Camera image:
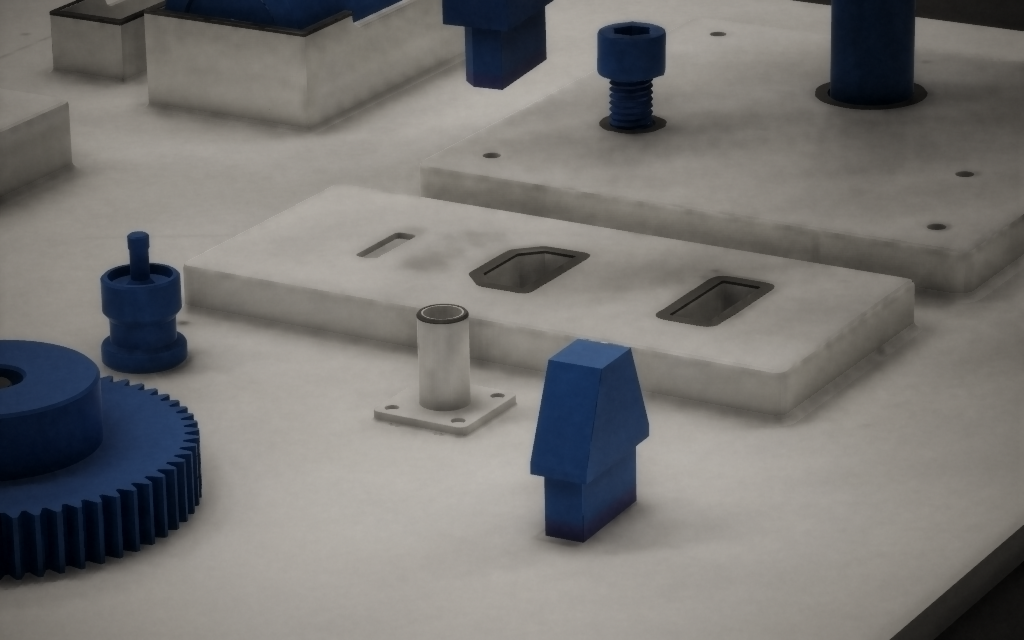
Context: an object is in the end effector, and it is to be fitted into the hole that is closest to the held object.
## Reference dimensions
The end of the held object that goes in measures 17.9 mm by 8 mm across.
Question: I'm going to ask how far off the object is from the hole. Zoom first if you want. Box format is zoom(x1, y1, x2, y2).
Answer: zoom(270, 0, 770, 500)
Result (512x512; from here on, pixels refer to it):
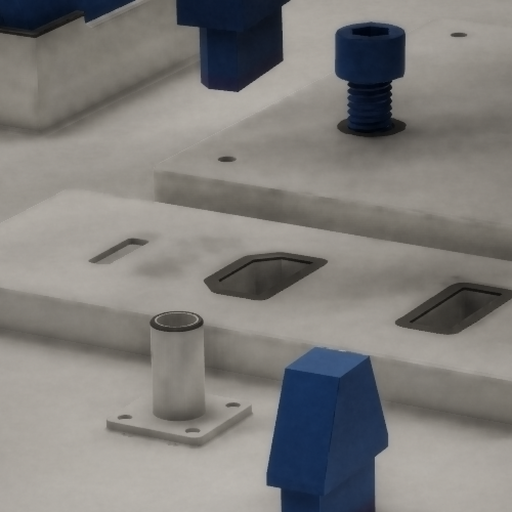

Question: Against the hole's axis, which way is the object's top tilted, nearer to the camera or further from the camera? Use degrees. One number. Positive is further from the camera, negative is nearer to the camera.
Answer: -1

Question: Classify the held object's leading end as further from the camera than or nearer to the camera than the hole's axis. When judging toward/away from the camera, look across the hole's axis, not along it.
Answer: further

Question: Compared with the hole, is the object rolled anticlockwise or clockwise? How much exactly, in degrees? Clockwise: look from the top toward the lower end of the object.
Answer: anticlockwise, 4°

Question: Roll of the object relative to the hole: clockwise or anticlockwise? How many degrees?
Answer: anticlockwise, 4°

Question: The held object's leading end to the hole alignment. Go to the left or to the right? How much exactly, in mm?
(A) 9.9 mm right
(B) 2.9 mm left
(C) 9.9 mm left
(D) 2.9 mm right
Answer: D

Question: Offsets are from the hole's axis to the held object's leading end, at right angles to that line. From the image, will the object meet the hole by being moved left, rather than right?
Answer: No

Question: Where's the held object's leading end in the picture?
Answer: (239,74)

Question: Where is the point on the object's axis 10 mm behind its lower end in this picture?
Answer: (237,16)

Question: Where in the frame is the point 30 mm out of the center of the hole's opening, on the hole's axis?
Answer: (257,102)

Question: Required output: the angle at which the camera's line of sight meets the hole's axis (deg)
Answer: 71°

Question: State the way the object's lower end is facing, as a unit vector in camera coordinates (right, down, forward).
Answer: [0.02, 0.93, 0.37]

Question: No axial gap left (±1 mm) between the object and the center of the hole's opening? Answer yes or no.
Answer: no

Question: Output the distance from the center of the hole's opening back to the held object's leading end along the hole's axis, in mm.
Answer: 33.8 mm

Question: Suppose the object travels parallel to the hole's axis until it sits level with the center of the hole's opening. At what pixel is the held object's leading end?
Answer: (243,268)
